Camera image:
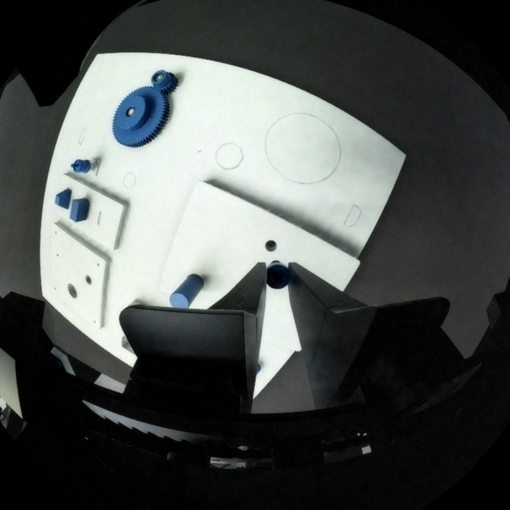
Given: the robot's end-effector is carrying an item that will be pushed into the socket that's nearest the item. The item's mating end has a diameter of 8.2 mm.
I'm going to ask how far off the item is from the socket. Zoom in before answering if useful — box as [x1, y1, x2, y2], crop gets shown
[240, 210, 340, 310]
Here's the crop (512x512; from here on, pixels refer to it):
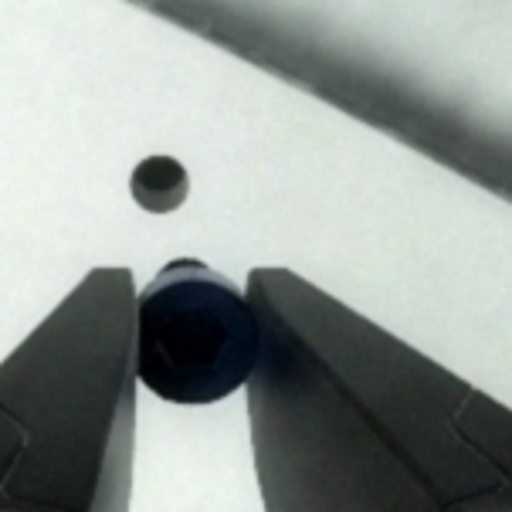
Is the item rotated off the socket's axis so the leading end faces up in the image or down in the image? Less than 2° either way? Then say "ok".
Down
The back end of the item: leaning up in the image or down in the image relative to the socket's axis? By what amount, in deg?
Up, 8°
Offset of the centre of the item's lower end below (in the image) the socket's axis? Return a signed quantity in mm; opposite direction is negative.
5.3
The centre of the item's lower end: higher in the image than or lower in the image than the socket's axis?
Lower
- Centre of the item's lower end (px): (185, 289)
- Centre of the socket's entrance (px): (160, 184)
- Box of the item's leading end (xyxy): [152, 257, 218, 322]
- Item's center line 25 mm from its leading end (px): (192, 336)
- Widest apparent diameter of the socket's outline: 59 px
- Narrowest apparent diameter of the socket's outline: 57 px
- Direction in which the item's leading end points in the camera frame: [0.07, -0.13, 0.99]
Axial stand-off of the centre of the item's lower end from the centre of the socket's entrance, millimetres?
Hard to tell from nearly end-on: roughly 27 to 44 mm. A look from the side would settle it.
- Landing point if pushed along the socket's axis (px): (178, 218)
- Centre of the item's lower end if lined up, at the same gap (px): (162, 248)
